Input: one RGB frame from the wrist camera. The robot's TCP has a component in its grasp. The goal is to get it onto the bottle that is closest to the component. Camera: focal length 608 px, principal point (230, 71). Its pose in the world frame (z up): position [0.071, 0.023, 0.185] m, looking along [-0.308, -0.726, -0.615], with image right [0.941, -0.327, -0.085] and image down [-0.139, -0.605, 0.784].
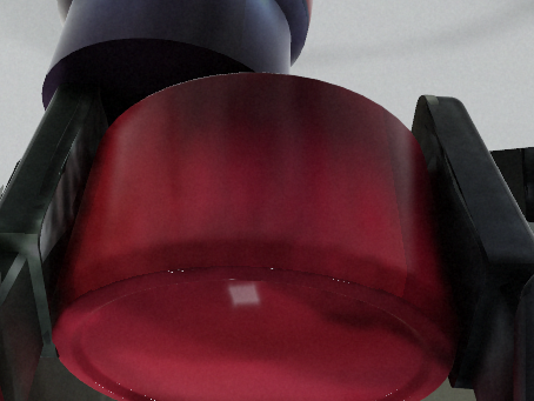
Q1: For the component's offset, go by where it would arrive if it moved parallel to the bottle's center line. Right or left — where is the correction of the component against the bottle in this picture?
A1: Left
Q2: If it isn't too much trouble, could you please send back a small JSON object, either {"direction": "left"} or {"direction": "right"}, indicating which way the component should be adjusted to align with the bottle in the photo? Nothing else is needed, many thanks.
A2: {"direction": "left"}
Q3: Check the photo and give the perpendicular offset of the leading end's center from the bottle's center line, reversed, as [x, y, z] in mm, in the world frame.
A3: [-15.3, 5.7, 0.0]
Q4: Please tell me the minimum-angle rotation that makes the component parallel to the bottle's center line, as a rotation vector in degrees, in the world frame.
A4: [8, -3, 0]
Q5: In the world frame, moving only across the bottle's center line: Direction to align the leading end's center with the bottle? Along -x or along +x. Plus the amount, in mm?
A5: -x, 15.3 mm
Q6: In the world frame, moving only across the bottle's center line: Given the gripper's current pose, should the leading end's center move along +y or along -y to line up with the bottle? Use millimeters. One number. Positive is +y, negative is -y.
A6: 5.7
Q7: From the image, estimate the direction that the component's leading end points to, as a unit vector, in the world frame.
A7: [-0.05, -0.13, -0.99]
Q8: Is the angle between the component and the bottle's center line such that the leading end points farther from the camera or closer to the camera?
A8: Farther
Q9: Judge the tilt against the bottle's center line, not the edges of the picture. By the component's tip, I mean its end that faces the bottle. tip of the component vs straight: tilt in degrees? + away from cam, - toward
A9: +8°
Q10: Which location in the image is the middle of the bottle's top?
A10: (164, 119)
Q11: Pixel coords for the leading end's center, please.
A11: (256, 187)
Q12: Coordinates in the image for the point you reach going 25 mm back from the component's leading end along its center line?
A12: (247, 348)
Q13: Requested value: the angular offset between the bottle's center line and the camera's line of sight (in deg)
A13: 57 deg
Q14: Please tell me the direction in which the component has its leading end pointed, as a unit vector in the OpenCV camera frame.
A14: [0.08, -0.69, 0.72]
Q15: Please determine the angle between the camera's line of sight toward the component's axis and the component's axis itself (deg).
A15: 54 deg
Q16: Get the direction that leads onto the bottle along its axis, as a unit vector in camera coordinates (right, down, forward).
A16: [0.09, -0.78, 0.62]
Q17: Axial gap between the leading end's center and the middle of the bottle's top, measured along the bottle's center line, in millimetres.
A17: 11.3 mm
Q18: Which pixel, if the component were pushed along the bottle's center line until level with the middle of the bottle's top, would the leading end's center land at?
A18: (260, 127)
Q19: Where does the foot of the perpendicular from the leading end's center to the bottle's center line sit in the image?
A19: (154, 178)
